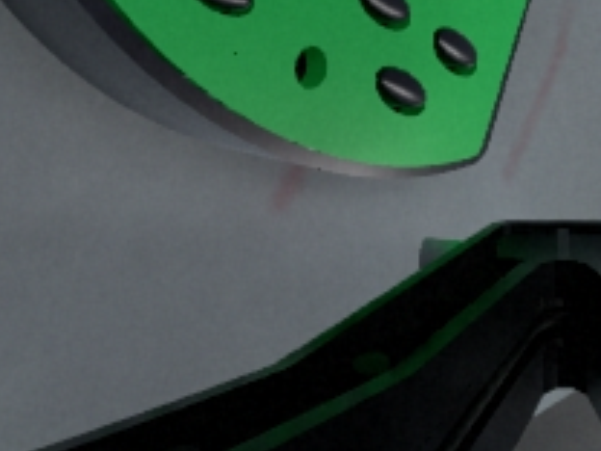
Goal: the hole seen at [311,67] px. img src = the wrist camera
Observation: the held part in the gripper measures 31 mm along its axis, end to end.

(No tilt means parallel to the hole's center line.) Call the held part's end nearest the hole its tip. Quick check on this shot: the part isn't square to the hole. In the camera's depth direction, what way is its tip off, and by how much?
Toward the camera, 24°
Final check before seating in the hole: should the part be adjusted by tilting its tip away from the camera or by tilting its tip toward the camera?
It should be adjusted by tilting its tip 24° away from the camera.
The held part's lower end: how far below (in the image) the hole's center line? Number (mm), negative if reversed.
16
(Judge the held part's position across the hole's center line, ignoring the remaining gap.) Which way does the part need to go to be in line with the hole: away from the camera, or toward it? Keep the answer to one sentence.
It needs to go toward the camera.
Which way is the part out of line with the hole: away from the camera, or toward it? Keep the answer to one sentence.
It is out of line away from the camera.
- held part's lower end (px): (424, 256)
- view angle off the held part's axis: 74°
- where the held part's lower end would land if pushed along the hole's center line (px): (350, 235)
